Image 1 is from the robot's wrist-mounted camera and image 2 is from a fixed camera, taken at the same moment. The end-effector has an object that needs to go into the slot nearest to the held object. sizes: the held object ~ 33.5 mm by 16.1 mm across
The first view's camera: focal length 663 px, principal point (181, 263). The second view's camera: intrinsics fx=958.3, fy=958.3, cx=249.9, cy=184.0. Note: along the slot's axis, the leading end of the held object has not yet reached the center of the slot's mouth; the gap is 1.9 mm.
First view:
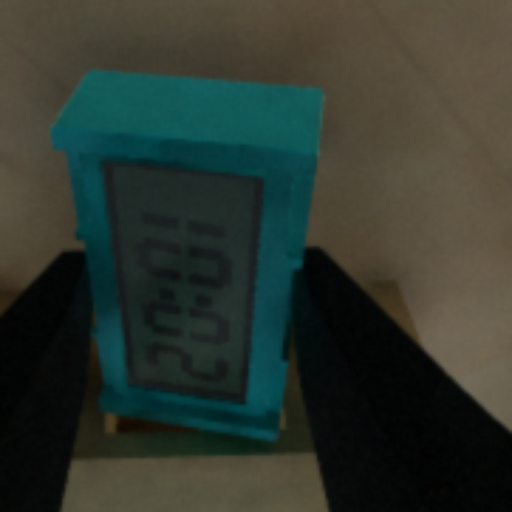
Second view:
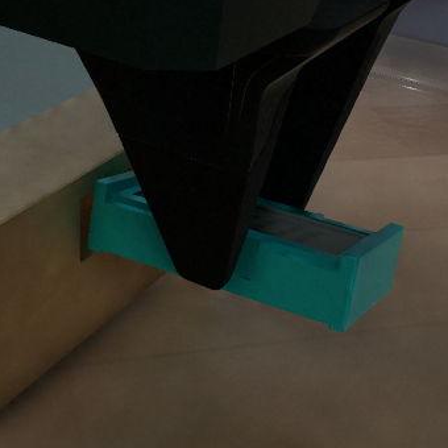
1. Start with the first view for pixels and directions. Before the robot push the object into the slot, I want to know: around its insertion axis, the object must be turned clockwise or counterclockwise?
Counterclockwise
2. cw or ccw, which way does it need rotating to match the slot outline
ccw
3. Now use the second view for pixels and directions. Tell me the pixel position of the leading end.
(129, 202)
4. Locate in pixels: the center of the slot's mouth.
(123, 202)
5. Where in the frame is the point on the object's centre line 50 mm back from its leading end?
(323, 260)
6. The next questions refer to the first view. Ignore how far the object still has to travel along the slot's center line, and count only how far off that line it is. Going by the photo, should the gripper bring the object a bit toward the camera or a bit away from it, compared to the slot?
A bit away from the camera, 1 mm.
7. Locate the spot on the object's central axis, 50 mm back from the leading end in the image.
(192, 182)
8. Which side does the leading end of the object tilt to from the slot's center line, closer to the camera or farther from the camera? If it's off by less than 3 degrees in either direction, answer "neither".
neither
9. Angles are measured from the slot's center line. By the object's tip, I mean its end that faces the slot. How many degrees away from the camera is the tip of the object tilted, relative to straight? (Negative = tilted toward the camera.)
2°
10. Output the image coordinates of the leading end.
(194, 392)
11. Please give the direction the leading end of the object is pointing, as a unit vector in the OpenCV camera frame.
[0.02, 0.73, 0.68]
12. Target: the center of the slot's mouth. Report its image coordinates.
(193, 394)
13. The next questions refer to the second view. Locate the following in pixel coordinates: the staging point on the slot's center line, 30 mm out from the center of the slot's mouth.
(233, 240)
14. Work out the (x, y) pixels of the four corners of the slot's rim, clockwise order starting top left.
(80, 198), (163, 147), (160, 206), (79, 263)
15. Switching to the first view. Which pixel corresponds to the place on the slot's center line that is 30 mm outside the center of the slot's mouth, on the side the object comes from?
(195, 283)
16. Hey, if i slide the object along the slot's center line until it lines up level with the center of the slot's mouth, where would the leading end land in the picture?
(194, 398)
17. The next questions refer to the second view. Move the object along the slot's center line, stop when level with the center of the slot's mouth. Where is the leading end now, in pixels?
(123, 199)
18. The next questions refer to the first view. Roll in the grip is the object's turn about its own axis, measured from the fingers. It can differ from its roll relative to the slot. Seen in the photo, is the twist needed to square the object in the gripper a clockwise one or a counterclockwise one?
It's a counterclockwise twist.
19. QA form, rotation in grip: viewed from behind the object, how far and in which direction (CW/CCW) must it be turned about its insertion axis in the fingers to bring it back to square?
11° CCW
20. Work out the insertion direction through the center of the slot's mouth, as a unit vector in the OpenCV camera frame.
[0.01, 0.75, 0.66]
